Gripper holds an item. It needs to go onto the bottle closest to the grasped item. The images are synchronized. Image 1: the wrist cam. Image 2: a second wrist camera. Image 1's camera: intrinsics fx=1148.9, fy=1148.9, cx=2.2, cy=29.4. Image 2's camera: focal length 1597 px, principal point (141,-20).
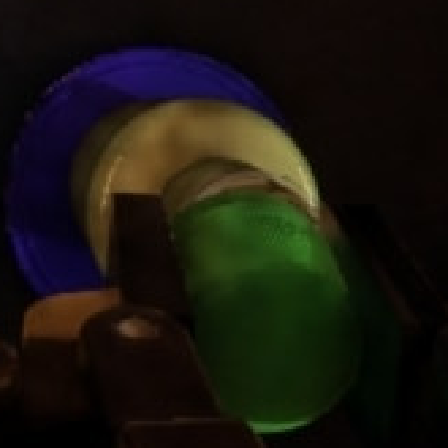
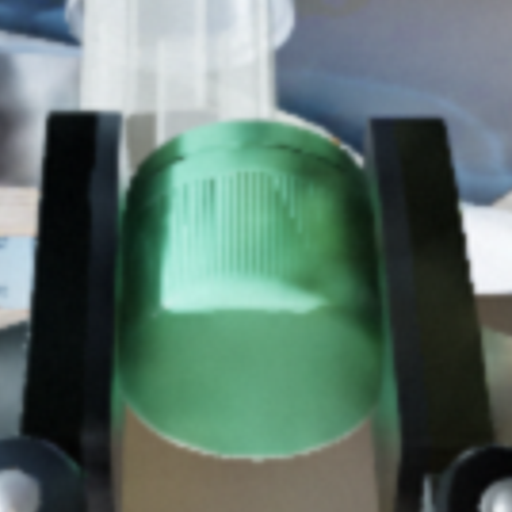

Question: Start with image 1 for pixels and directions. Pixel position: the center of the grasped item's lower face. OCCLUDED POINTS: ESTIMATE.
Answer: (237,268)

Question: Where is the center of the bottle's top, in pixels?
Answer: (275,257)

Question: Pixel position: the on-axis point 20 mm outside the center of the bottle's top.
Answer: (309,278)

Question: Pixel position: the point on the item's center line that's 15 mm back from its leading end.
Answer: (257,327)

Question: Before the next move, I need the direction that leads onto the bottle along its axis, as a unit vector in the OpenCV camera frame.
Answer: [0.01, 0.06, 1.00]

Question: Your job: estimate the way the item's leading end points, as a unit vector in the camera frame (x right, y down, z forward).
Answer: [0.03, -0.31, 0.95]

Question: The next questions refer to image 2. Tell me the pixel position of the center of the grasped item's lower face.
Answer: (248,209)

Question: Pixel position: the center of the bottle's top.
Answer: (179,146)

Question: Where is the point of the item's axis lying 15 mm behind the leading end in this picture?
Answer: (251,328)

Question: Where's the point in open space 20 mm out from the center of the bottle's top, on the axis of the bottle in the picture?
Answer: (178,336)

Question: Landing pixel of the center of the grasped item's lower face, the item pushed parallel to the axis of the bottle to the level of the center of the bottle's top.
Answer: (247,142)

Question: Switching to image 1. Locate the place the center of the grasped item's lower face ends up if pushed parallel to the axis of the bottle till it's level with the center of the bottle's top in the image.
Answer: (228,261)

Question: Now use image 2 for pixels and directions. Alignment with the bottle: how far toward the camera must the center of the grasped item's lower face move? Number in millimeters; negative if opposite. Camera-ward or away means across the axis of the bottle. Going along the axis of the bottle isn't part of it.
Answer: -1

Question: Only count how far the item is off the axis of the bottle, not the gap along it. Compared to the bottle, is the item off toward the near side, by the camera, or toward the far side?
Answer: Toward the near side, 1 mm.

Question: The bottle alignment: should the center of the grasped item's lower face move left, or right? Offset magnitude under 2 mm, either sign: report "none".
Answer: left

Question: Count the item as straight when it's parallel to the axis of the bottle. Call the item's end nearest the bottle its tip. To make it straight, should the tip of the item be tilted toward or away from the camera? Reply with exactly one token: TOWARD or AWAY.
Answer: TOWARD
